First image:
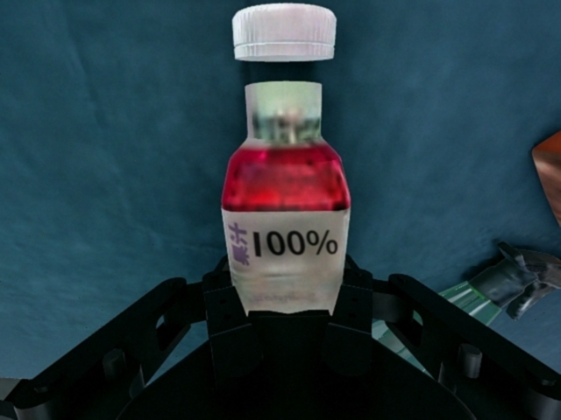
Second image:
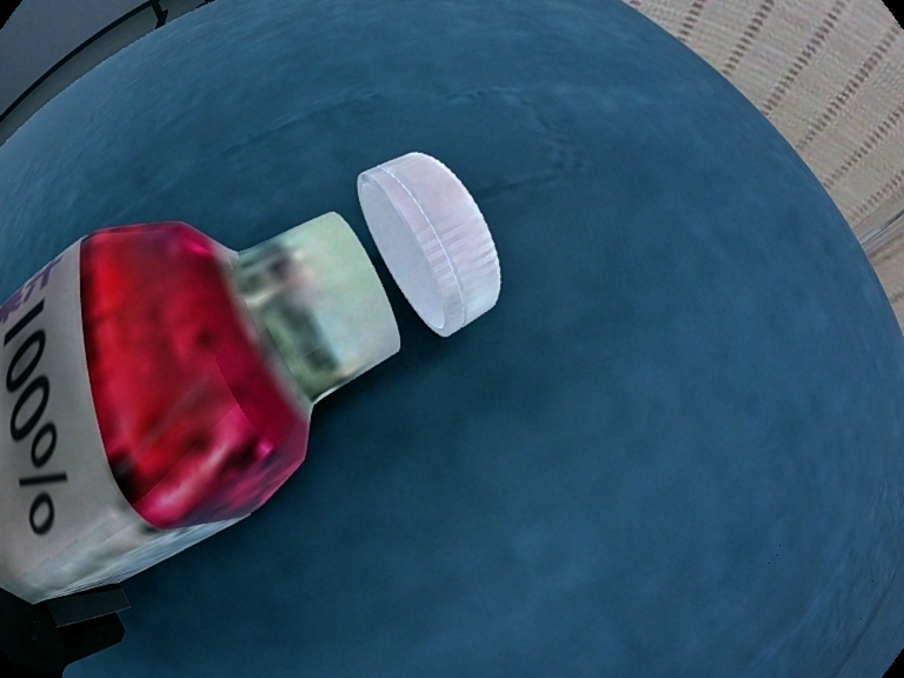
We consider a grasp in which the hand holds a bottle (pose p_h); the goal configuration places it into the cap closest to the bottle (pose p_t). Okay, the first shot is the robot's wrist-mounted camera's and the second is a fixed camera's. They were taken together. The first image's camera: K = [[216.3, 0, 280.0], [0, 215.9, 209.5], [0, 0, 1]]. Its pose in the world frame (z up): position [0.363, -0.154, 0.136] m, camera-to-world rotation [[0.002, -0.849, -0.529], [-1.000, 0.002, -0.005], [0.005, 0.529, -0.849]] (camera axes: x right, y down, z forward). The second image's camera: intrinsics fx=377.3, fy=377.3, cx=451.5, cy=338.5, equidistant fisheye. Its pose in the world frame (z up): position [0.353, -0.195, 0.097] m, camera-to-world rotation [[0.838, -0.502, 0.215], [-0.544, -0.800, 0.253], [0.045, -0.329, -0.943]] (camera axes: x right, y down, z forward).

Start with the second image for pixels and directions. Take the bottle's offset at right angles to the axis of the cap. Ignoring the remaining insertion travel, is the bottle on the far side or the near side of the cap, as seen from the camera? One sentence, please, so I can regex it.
It is on the far side.
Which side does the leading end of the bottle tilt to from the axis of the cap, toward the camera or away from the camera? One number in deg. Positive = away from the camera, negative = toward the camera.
7
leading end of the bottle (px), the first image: (283, 85)
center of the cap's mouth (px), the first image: (284, 58)
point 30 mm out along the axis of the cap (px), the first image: (283, 134)
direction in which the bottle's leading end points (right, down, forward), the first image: [-0.02, -0.91, -0.42]
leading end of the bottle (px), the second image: (361, 283)
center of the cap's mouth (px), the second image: (400, 257)
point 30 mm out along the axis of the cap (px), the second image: (276, 327)
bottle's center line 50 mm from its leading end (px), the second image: (161, 396)
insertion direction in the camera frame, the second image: [0.84, -0.50, 0.21]
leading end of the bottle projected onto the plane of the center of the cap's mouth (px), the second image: (400, 261)
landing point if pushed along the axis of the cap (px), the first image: (283, 58)
